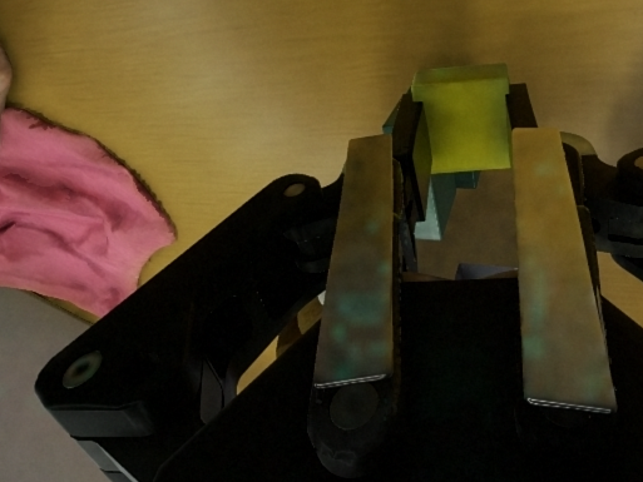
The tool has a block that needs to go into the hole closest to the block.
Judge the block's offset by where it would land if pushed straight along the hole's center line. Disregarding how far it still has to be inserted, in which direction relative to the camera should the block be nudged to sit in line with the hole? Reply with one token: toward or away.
away
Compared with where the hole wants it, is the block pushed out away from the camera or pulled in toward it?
Pulled in
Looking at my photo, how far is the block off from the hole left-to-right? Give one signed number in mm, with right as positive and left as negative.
-3.3 mm
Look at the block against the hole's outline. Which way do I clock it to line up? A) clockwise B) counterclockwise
A
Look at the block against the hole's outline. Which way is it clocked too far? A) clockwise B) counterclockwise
B
